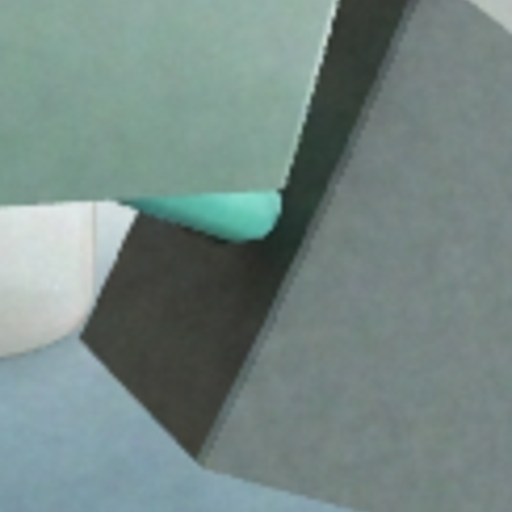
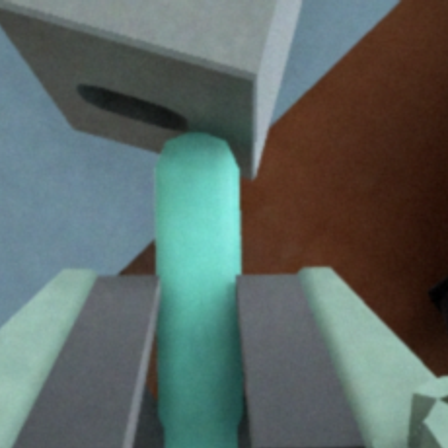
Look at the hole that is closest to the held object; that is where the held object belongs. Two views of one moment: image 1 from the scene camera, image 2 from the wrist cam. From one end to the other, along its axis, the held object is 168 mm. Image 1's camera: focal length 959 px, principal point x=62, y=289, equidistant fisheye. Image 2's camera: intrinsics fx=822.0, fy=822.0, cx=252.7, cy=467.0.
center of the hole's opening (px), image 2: x=133, y=108

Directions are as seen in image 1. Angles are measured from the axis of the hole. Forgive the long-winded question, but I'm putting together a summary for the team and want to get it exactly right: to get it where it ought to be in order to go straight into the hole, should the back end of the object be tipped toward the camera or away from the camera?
Away
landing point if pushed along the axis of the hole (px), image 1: x=260, y=209
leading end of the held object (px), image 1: x=251, y=205
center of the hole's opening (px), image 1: x=214, y=186
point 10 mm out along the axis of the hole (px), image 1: x=116, y=141
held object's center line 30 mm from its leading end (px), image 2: x=199, y=381
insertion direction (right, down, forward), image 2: [0.27, -0.96, -0.10]
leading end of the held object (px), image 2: x=196, y=135
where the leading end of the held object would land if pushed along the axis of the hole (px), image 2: x=198, y=127
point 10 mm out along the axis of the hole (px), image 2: x=113, y=190

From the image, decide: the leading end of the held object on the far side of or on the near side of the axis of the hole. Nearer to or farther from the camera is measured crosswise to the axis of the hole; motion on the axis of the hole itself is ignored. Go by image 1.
near side

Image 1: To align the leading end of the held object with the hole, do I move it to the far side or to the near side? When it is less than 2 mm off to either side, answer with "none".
far side
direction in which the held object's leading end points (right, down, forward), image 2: [0.00, -0.99, -0.14]
